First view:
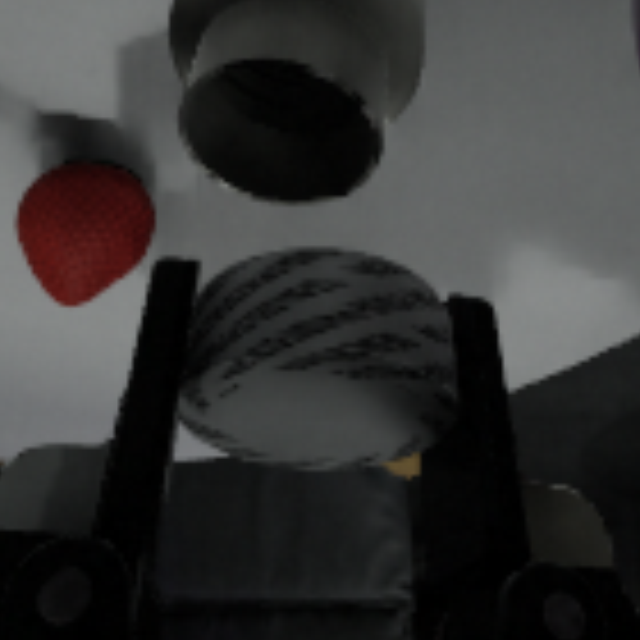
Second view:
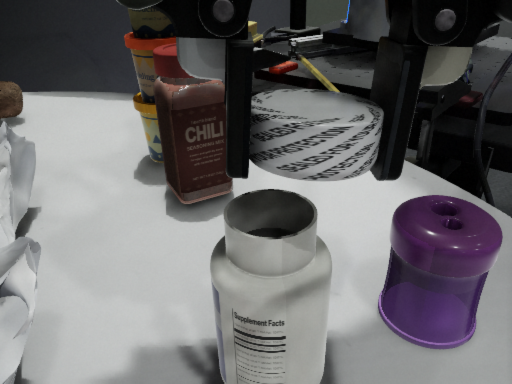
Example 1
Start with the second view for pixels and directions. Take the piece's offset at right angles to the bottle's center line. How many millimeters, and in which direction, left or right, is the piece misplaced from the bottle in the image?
12.6 mm, right
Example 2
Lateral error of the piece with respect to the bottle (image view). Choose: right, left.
Right
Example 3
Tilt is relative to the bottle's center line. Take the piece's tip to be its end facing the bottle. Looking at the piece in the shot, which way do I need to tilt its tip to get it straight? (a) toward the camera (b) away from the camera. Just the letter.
b
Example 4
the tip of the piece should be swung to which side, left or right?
right
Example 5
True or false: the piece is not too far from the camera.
True
